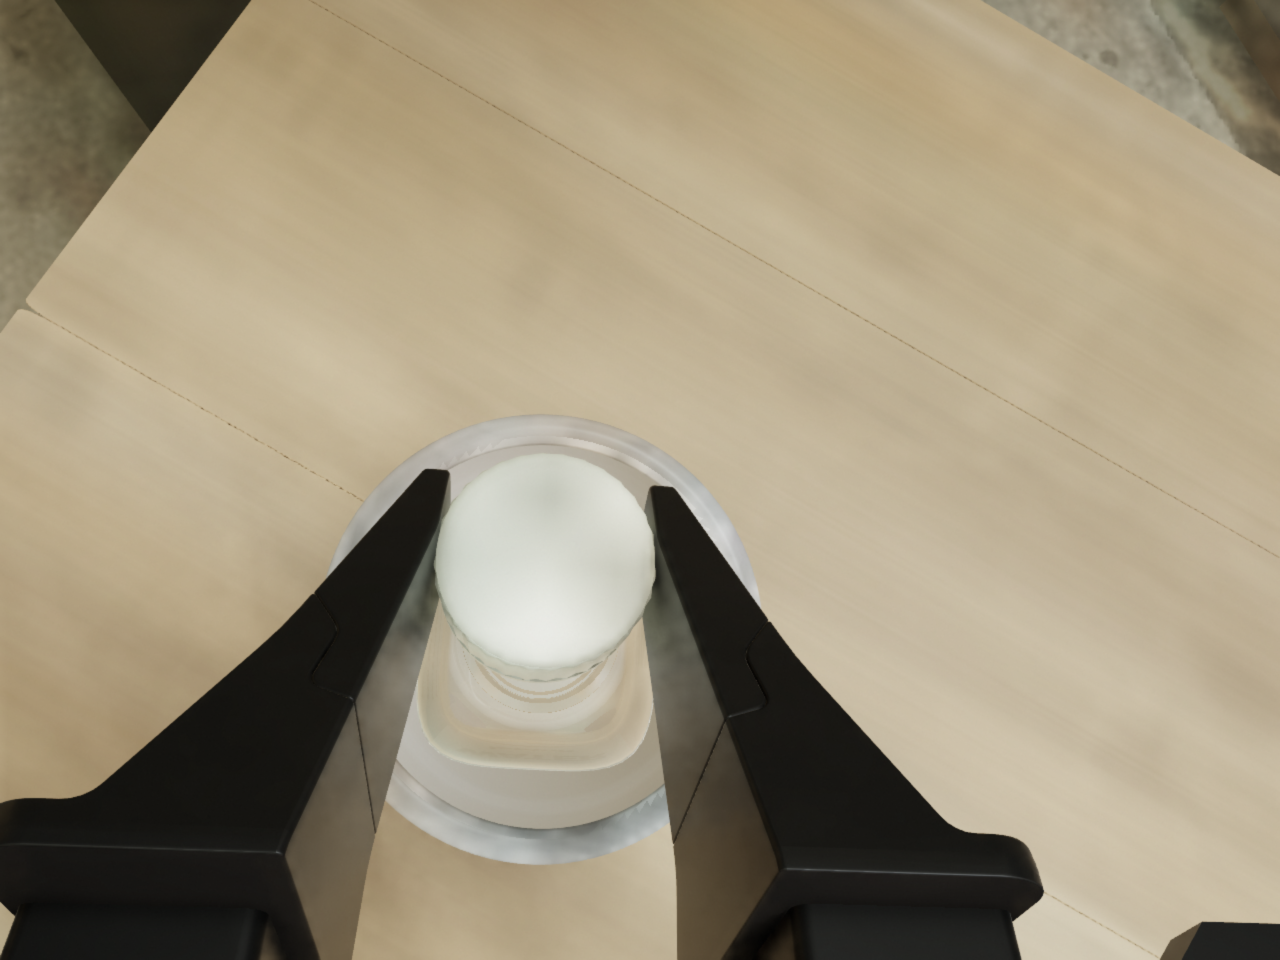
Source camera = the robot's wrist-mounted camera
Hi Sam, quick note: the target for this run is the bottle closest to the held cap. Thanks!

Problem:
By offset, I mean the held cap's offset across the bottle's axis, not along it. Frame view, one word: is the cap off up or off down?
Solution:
up
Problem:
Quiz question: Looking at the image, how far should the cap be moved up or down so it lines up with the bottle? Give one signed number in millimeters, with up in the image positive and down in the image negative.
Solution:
-7.4 mm
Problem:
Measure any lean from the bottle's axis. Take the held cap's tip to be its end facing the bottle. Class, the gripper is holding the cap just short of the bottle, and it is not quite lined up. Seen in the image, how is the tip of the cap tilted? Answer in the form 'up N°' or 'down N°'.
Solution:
down 7°
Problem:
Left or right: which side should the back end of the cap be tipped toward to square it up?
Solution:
Left
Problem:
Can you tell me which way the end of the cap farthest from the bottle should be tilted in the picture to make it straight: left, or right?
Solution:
Left
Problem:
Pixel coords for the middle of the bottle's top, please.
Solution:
[542, 629]
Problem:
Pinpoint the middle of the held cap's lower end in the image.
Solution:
[541, 581]
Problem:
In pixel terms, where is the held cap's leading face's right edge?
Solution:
[641, 582]
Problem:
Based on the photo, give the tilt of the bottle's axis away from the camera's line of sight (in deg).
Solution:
1°
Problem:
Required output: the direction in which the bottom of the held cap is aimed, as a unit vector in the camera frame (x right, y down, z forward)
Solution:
[-0.13, 0.28, 0.95]
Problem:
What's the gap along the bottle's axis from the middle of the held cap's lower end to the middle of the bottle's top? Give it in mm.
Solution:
Unclear when looking along the axis: roughly 2 to 21 mm. A look from the side would settle it.
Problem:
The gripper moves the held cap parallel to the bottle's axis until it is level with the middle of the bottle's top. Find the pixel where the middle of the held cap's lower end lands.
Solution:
[541, 586]
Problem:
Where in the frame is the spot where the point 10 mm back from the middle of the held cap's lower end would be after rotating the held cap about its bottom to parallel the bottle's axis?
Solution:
[542, 577]
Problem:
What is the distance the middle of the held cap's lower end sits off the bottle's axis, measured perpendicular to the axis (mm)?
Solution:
7.4 mm
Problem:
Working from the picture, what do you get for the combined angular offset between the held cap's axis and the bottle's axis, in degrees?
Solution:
7°
